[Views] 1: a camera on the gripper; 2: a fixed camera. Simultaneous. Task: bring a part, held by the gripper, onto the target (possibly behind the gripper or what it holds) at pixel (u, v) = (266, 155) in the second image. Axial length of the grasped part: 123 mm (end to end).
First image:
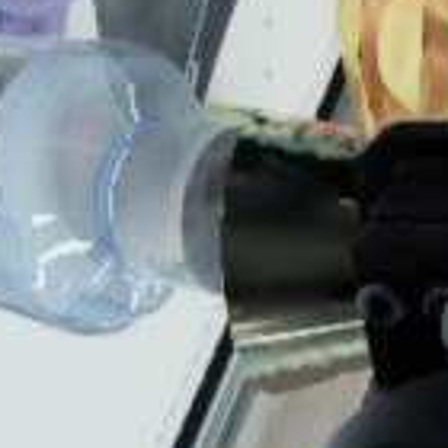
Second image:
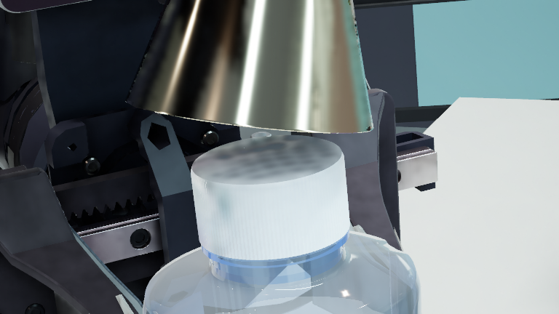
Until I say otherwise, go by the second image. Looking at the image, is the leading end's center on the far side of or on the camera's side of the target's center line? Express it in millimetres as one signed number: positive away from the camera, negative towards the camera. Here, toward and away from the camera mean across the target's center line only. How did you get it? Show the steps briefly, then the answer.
The second image: leading end at (249, 113), target at (266, 155)
The first image: leading end at (276, 252), target at (237, 211)
Let g be the gap along the axis, d the offset away from the second image's camera, and s the offset to the right in the second image
s ≈ -2.7 mm
In the second image it looks 9.2 mm out along the axis: 0.95 g + 0.31 d = 9.2
In the first image it looks 6.1 mm across the axis (down is positive): -1.0 d - 0.05 s = 6.1
Solving: g = 11.6 mm, d = -6.0 mm
=> -6.0

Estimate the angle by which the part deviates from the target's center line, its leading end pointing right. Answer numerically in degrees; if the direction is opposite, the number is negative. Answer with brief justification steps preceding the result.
Leading end at (249, 113)
20 mm back along its center line: (260, 19)
If it were straight, that would be at (240, 21)
The difference has a component of 20.3 px right
At about 4.82 px/mm, that's 20.3 / 4.82 = 4.2 mm
Its tail end leans asin(4.2 / 20) = 12° that way, so its leading end points left
=> -12

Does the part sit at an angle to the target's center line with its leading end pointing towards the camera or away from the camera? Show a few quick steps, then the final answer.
If it were straight, the part would be seen about 74° from end-on
It's seen about 84° from end-on
Its tail end leans 84 - 74 = 10° away from the camera, so its leading end points towards the camera
=> Towards
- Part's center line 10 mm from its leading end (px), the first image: (329, 250)
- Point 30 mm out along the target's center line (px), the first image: (377, 234)
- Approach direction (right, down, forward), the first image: [-0.84, -0.04, 0.54]
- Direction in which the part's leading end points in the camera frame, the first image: [-0.94, 0.09, 0.32]
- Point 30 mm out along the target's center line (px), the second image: (253, 21)
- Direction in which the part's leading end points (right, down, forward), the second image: [-0.11, 0.98, 0.13]
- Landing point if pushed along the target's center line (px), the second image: (255, 165)
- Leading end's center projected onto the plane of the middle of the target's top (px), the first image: (225, 242)

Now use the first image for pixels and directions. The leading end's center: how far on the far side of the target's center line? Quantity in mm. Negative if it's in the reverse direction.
-2.2

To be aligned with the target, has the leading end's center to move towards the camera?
No
